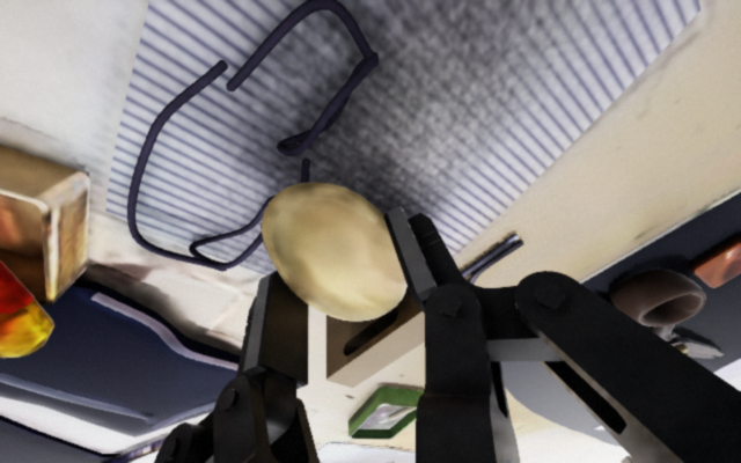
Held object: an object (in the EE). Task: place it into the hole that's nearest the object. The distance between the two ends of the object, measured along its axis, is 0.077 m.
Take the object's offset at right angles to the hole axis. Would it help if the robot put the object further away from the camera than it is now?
Yes

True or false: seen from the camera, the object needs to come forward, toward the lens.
False

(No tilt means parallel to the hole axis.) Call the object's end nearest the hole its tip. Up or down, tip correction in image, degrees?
Up 16°

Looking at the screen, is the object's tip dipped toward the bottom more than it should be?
Yes

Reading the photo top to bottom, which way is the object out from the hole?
Toward the top

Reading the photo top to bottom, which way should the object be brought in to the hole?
Toward the bottom

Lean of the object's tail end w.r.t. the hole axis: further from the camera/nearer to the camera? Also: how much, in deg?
Nearer, 20 deg

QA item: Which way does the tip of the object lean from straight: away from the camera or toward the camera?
The tip leans 20° away from the camera.

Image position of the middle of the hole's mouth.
(369, 333)

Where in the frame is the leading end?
(378, 314)

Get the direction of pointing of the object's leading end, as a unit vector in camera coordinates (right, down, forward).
[0.36, 0.68, 0.63]

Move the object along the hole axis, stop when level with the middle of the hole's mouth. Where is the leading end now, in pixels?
(381, 316)

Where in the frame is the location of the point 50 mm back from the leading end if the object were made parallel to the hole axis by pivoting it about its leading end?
(286, 270)

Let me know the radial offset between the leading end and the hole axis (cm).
1.0 cm
